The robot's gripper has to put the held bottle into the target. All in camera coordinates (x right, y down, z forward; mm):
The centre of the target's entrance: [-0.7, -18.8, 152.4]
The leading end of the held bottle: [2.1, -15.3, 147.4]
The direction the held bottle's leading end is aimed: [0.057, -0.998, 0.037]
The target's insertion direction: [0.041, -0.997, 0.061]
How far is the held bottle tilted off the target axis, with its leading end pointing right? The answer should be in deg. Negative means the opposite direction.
1
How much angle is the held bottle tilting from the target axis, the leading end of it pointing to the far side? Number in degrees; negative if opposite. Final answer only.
-1
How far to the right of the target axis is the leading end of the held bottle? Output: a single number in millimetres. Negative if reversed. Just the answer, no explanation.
3.0
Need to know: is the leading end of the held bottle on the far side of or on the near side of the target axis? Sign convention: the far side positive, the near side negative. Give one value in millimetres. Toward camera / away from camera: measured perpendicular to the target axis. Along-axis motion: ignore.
-4.8
